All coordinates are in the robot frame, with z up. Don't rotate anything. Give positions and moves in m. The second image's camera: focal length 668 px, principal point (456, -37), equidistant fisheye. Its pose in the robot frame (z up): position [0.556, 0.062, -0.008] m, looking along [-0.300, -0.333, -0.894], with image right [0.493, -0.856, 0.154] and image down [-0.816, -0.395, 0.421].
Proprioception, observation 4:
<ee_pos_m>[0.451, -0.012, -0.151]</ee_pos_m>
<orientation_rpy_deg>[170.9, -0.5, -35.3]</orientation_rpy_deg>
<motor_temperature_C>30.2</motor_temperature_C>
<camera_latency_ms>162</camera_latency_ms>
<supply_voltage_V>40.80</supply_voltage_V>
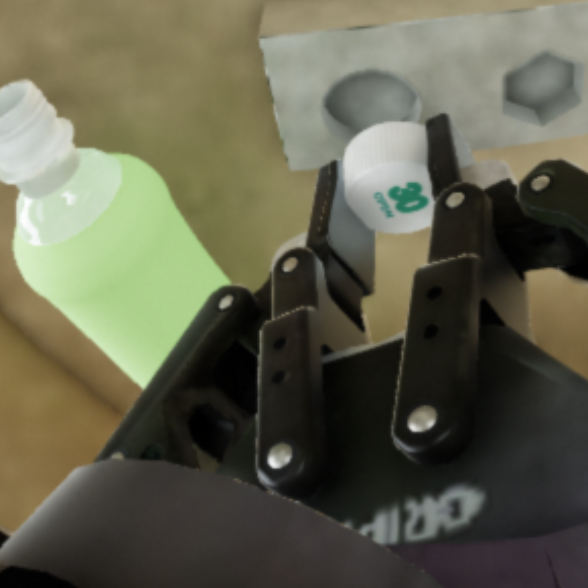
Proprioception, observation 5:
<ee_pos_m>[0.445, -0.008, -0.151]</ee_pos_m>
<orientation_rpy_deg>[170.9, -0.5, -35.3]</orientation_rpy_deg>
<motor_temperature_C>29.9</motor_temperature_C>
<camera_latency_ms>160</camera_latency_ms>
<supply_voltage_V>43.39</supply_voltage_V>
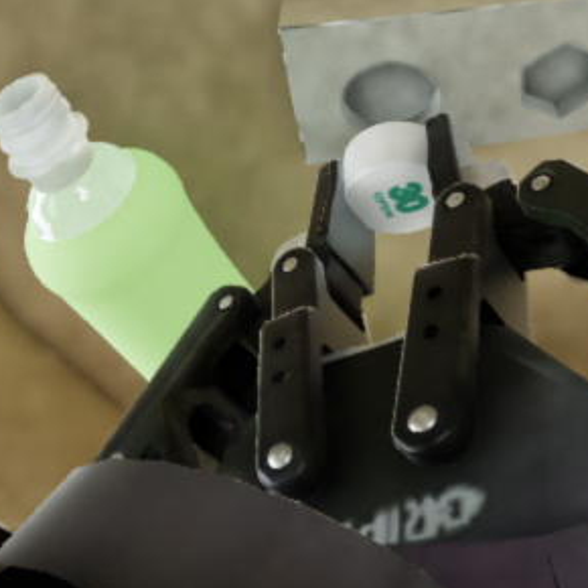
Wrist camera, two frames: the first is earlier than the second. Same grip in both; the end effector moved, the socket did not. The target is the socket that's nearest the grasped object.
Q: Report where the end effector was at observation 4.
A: [0.451, -0.012, -0.151]
